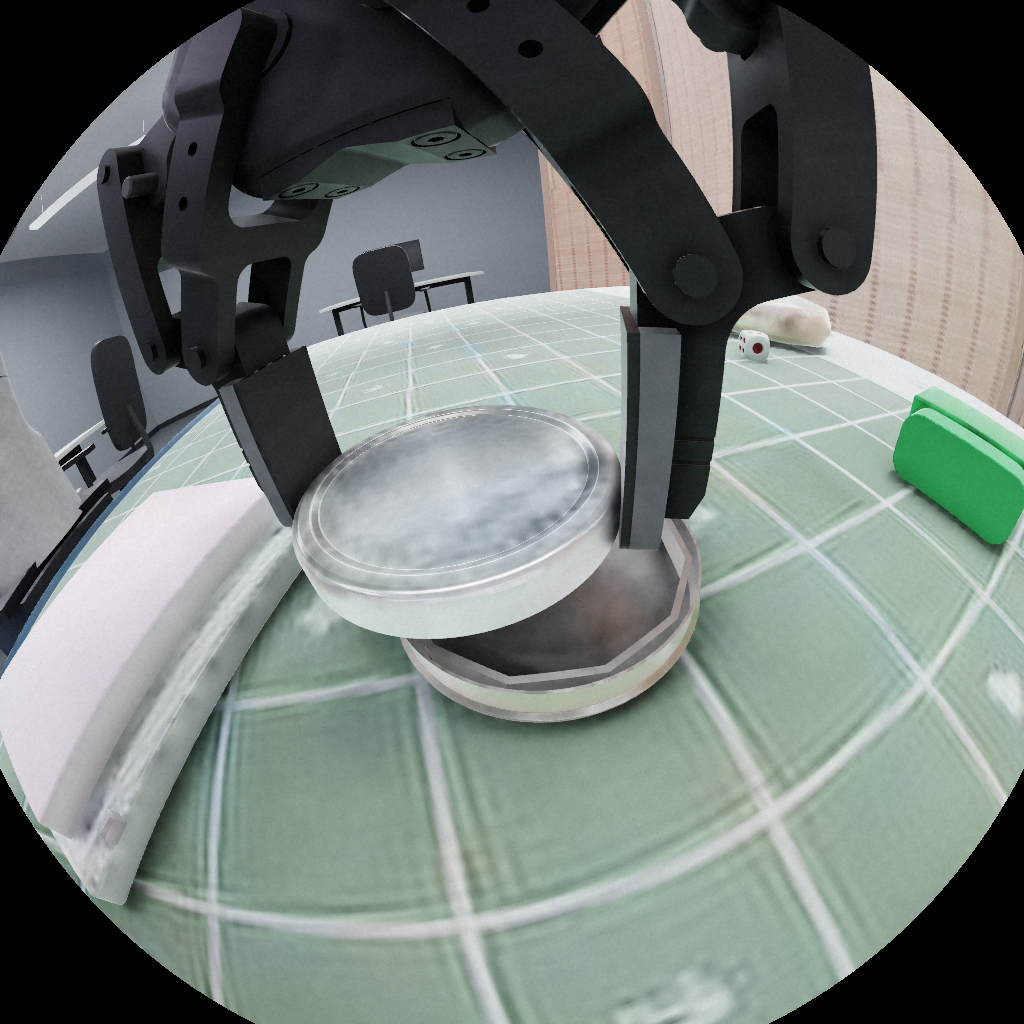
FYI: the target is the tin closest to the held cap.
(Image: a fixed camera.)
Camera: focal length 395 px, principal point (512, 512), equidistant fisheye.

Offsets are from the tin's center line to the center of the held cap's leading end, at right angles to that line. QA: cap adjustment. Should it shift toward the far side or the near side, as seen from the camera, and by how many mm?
Near side, 10 mm
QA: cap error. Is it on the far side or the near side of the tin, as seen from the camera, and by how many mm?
Far side, 10 mm
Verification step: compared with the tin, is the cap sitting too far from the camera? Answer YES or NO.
YES
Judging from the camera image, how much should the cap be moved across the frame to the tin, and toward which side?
15 mm toward the right
